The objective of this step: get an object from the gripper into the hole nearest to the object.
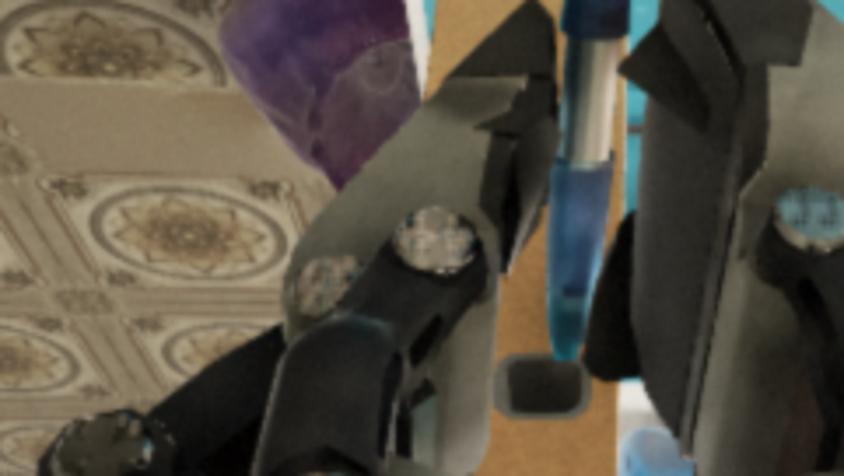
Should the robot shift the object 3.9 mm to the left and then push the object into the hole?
Not yet. Tilt the object's rear end 4 degrees to the left and 7 degrees toward the viewer, pivoting on its leading end. Then make that move, and slide it straight in.

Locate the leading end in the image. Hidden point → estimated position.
(565, 357)

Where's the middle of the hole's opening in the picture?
(542, 385)

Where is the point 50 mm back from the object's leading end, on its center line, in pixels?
(583, 149)

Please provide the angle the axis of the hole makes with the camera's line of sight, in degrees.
23 degrees

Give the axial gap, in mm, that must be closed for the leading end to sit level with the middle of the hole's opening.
7.3 mm

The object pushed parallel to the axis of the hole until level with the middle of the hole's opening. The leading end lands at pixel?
(566, 376)
